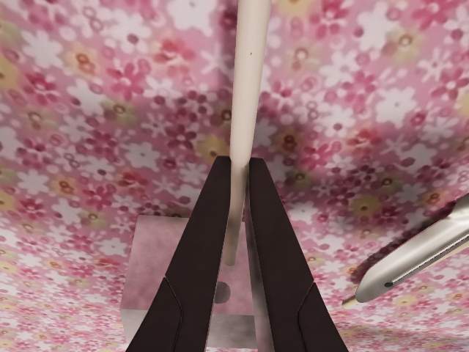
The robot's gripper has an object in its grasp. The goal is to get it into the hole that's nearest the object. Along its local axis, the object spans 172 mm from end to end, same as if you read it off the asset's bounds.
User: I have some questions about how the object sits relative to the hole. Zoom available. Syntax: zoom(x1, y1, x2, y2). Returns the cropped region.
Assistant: zoom(180, 210, 290, 320)
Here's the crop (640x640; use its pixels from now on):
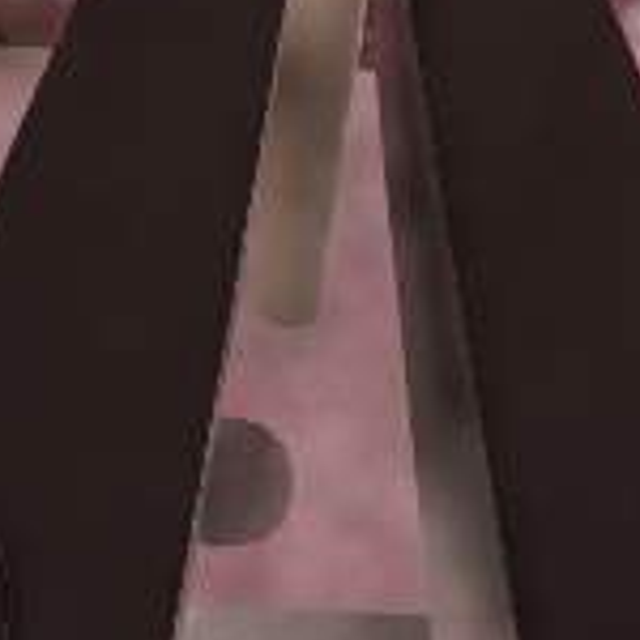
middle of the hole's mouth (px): [223, 480]
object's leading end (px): [287, 302]
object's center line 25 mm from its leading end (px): [311, 62]
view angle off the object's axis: 30.3°
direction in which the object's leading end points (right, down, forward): [-0.06, 0.67, 0.74]
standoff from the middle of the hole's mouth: 18.3 mm
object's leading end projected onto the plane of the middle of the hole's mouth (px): [259, 441]
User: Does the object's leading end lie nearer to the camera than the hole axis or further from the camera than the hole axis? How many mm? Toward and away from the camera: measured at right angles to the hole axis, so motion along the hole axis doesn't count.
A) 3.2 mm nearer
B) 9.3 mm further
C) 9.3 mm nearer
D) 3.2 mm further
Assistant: D
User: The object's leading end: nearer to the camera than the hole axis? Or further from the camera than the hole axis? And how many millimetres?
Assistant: further, 3.2 mm
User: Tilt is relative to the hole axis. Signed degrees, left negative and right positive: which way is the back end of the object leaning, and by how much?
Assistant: -3.1°
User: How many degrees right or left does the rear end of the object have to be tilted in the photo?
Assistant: 3.1° right.
